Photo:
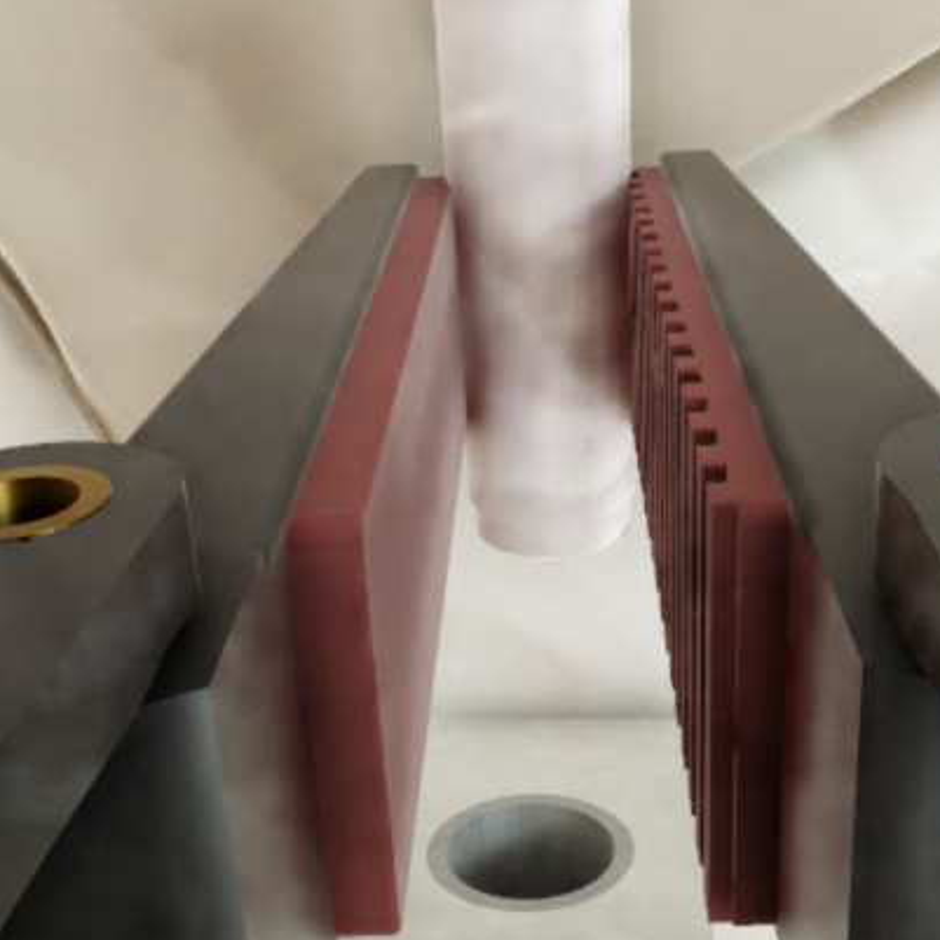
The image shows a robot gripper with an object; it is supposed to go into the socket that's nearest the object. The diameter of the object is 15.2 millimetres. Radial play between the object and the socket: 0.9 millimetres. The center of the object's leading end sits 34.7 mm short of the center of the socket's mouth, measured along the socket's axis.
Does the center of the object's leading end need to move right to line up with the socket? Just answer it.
No

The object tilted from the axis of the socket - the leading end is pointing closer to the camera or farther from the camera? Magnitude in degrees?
5.7 degrees farther

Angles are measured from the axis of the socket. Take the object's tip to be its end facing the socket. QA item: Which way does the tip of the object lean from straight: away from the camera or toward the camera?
The tip leans 5.7° away from the camera.

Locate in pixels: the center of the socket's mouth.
(530, 849)

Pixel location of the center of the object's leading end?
(553, 524)

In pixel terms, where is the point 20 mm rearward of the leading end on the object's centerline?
(544, 316)

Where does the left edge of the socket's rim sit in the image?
(445, 852)

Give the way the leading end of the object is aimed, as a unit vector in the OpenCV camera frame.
[0.05, 0.90, 0.43]

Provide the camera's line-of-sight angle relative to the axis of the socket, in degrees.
56.7

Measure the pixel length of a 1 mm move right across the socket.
10.0

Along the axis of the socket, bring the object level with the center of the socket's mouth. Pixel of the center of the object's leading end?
(564, 849)

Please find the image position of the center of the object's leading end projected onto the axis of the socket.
(516, 524)
